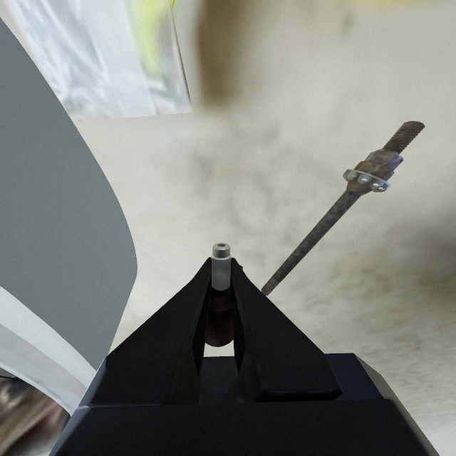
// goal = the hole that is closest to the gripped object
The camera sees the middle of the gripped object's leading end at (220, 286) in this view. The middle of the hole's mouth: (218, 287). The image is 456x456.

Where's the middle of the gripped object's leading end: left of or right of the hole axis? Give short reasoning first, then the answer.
Leading end at (220, 286), hole at (218, 287)
Gap along the axis ≈ 2.4 mm
Pushed straight in, it lands at (220, 288)
Its miss has a component of 2.1 px right
Scale that way ≈ 1.26 px/mm
Offset = 2.1 / 1.26 = 1.7 mm
Final answer: right

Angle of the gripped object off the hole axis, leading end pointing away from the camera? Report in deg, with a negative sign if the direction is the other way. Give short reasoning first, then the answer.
If it were straight, the gripped object would be seen about 41° from end-on
It's seen about 53° from end-on
Its back end leans 53 - 41 = 12° away from the camera, so its leading end points towards the camera
Final answer: -12

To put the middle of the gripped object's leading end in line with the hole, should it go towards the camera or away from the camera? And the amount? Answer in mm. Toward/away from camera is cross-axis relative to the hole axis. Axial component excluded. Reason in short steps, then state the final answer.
Leading end at (220, 286), hole at (218, 287)
Gap along the axis ≈ 2.4 mm
Pushed straight in, it lands at (220, 288)
Its miss has a component of 0.4 px towards the camera
Scale that way ≈ 1.05 px/mm
Offset = 0.4 / 1.05 = 0.4 mm
Final answer: away, 0.4 mm
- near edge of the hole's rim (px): (218, 297)
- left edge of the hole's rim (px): (207, 287)
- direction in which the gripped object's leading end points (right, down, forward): [-0.02, 0.97, 0.23]
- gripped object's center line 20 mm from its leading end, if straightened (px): (221, 266)
